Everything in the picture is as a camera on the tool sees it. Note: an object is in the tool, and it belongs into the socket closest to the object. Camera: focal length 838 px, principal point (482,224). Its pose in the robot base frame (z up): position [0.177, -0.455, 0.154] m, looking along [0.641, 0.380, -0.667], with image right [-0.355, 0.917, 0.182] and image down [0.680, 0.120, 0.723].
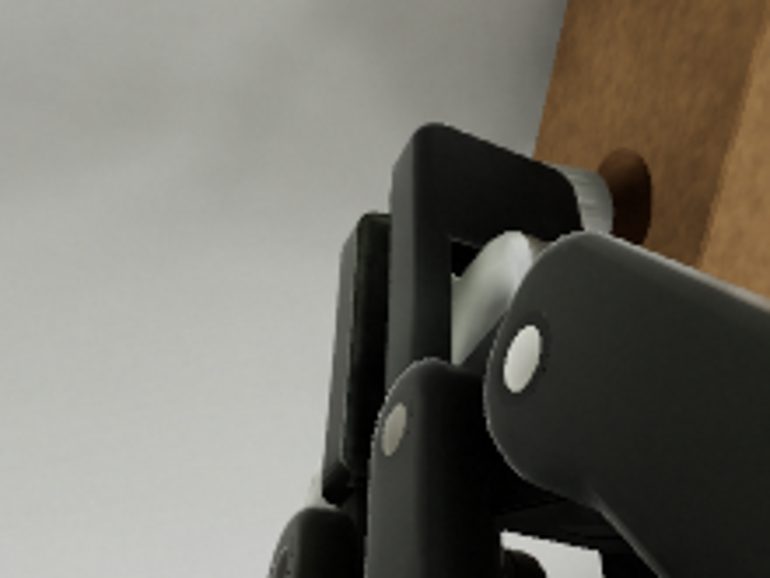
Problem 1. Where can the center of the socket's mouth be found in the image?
(615,210)
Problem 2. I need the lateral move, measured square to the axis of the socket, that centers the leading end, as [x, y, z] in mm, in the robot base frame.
[0.9, 0.0, -3.8]
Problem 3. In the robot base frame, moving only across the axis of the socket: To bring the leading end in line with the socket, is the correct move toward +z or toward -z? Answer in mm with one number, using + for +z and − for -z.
-3.8
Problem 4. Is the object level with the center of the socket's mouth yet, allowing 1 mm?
no
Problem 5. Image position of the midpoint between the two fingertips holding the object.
(456,209)
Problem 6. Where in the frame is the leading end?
(579,218)
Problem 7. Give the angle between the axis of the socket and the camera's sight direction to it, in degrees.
59
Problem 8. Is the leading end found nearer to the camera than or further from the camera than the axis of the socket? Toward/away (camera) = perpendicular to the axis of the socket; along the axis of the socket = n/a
nearer
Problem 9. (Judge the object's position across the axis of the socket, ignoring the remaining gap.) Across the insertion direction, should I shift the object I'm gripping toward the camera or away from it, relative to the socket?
I should shift it away from the camera.
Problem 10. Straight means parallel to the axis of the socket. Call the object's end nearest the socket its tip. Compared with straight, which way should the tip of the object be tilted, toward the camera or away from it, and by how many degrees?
Toward the camera, 13°
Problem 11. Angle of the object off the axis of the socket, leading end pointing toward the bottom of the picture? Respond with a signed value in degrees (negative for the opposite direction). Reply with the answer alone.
0
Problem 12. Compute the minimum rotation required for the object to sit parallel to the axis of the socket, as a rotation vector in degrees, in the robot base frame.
[10, 0, 8]
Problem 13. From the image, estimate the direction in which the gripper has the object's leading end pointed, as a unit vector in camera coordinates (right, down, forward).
[0.82, 0.09, 0.57]
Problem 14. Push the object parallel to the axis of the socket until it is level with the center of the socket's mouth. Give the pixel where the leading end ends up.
(625,224)
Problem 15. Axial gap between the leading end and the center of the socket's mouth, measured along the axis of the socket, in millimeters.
7.8 mm
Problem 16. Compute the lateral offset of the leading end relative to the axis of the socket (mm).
3.9
